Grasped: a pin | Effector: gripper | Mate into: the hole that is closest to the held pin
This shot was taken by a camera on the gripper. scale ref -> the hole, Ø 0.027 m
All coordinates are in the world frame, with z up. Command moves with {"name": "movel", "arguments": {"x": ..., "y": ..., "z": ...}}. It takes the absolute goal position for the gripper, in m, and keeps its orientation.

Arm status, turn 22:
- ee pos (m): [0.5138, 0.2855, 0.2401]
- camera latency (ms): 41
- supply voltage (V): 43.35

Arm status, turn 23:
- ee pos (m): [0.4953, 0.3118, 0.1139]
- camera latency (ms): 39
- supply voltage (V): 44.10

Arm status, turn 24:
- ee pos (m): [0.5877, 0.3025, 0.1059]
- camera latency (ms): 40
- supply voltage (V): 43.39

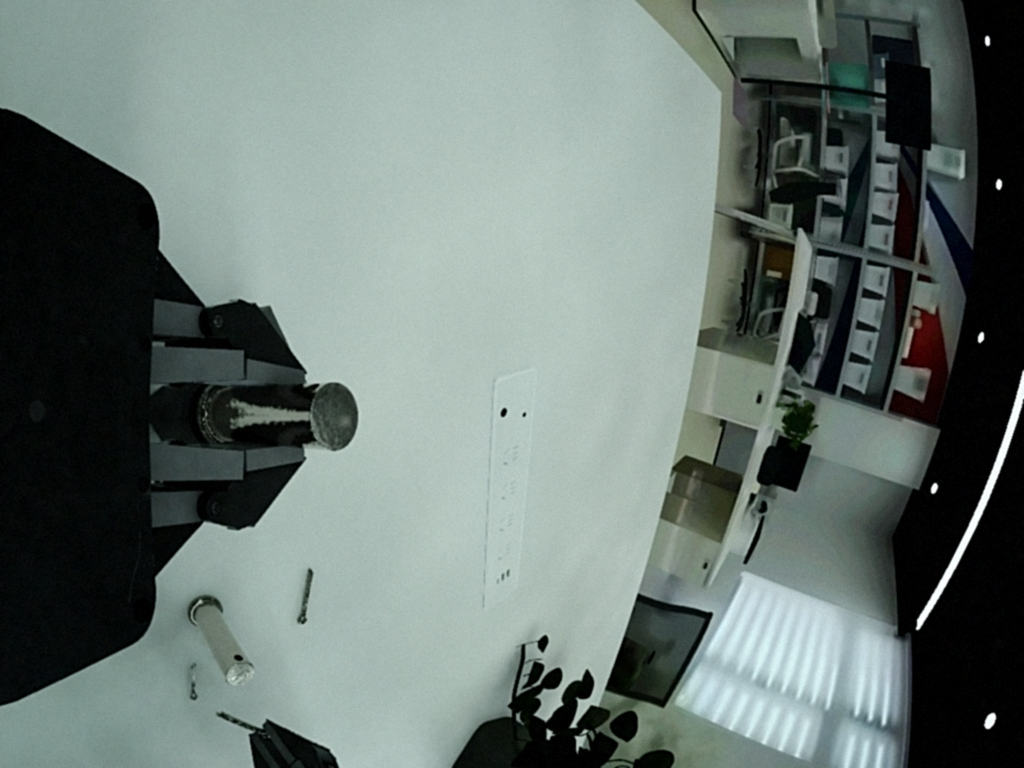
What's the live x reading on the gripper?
0.5877 m

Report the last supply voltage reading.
43.39 V
